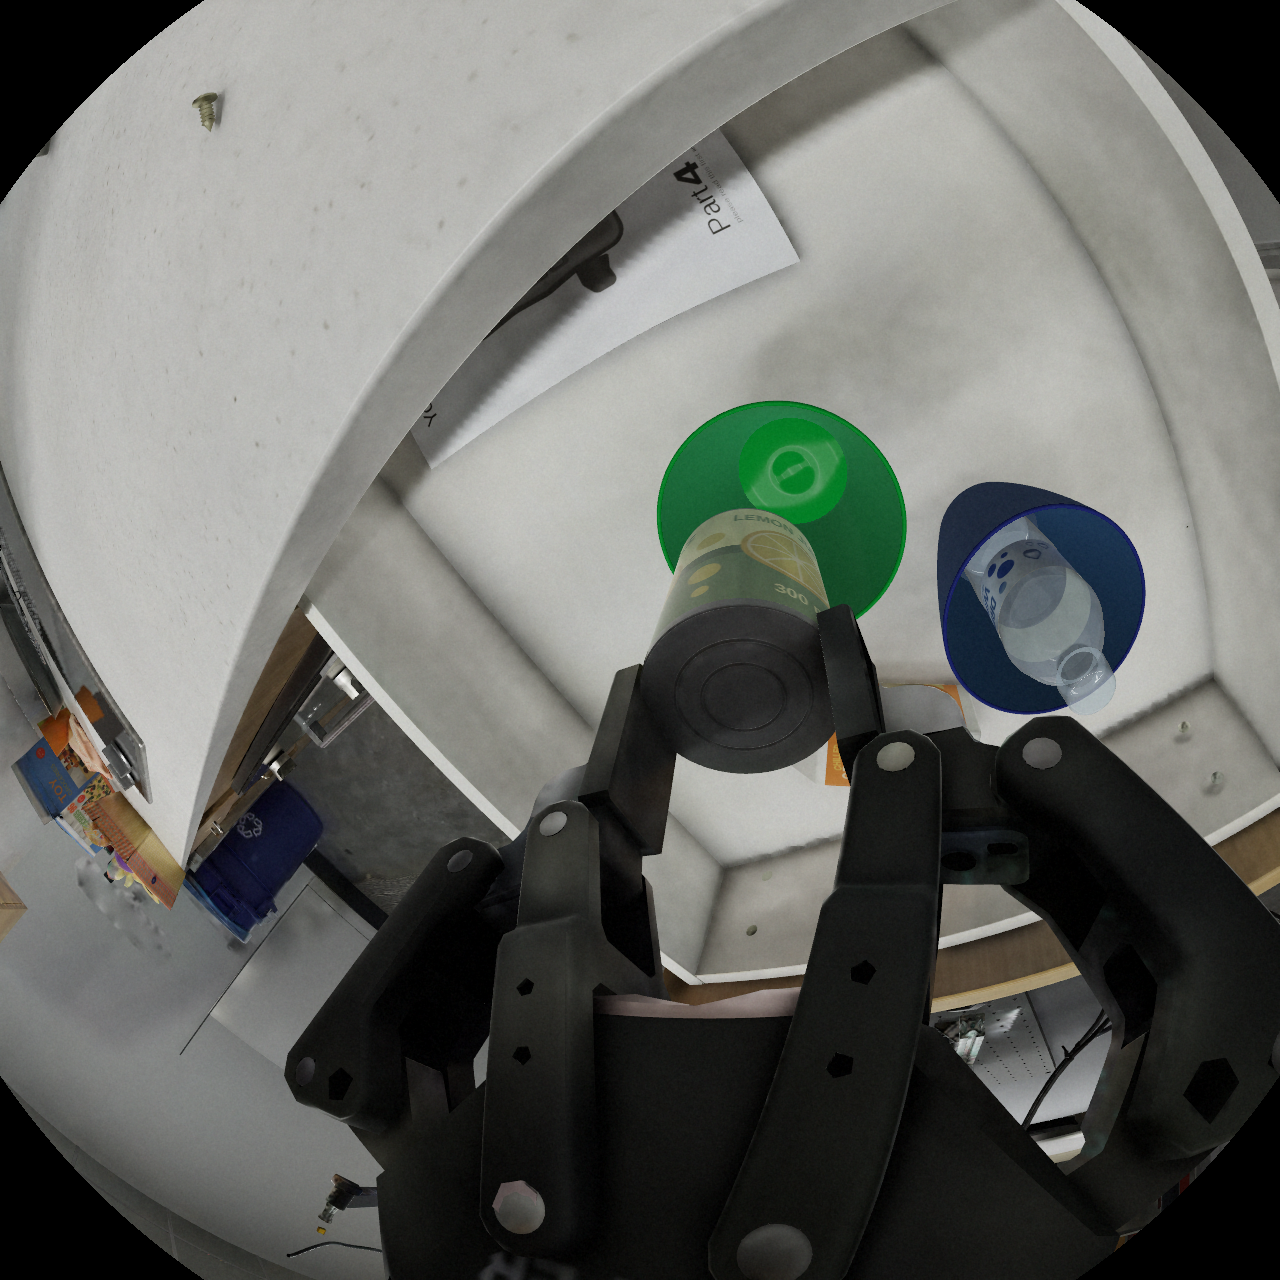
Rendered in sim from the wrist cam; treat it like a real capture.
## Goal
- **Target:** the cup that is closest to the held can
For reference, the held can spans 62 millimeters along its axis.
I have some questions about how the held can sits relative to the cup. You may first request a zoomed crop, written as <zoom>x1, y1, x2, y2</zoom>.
<zoom>530, 310, 1000, 780</zoom>
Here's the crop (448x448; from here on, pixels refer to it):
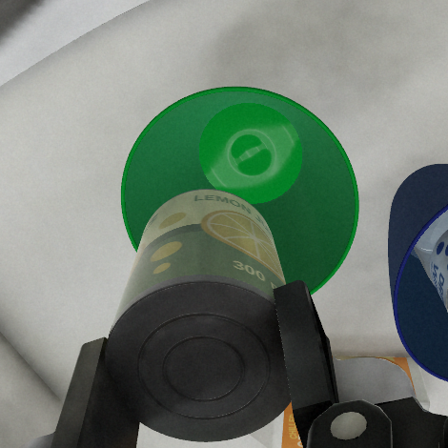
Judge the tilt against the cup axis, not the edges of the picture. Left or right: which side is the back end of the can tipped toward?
Right
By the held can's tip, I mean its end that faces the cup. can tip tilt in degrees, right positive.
-7
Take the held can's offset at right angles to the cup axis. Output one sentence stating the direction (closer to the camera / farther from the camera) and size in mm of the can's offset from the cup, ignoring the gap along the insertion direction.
The can is 13.9 mm farther from the camera.
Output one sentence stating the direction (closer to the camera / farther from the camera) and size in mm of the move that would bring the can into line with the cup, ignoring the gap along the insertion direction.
Move it 13.9 mm closer to the camera.
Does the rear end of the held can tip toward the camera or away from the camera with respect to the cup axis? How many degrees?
toward, 2°
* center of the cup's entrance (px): (237, 209)
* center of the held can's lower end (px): (207, 251)
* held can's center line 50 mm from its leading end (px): (205, 340)
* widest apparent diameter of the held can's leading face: 132 px
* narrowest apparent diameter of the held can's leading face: 120 px
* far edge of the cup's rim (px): (208, 306)
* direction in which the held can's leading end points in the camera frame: [0.19, -0.52, 0.84]
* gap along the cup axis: 7.5 mm
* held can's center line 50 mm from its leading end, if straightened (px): (178, 338)
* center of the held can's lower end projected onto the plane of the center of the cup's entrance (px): (210, 242)
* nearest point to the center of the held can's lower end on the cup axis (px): (236, 217)
